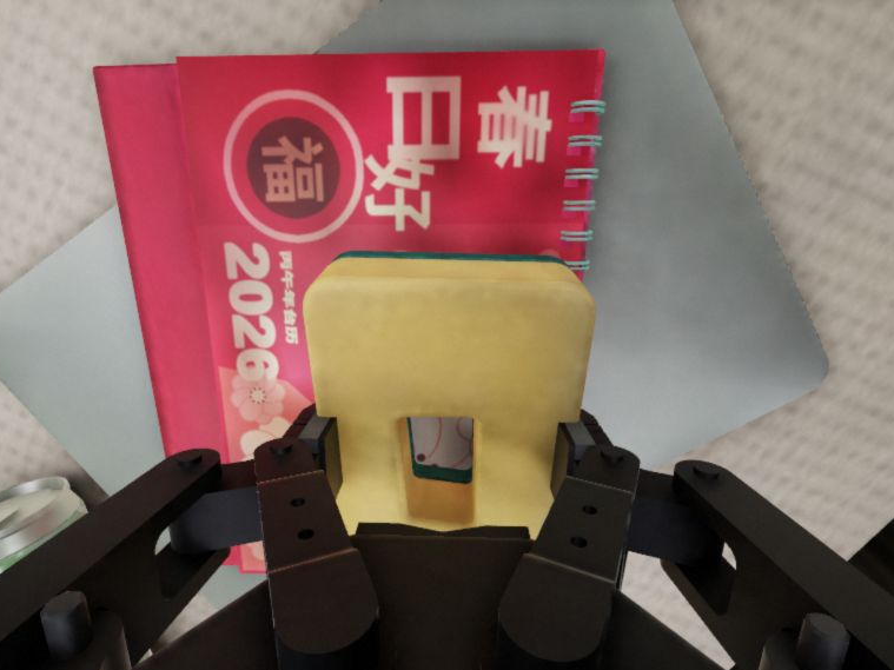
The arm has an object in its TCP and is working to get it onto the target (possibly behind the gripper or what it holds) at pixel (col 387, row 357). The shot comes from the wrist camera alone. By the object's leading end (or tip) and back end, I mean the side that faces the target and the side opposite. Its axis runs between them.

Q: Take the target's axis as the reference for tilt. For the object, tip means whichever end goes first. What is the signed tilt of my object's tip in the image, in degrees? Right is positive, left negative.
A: -3°
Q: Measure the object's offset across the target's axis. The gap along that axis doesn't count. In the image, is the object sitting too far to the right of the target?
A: Yes
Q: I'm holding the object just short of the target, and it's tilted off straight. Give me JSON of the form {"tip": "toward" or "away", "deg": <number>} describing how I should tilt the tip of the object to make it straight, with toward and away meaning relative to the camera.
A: {"tip": "away", "deg": 7}
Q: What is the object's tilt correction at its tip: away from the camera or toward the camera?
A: The tip needs 7° away from the camera.
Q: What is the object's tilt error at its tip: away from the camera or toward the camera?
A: The tip is off by 7° toward the camera.
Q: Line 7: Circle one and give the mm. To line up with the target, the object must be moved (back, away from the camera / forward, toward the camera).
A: Forward, toward the camera, 4.4 mm
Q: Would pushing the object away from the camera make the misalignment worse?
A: Yes
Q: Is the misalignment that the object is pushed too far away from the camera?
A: Yes
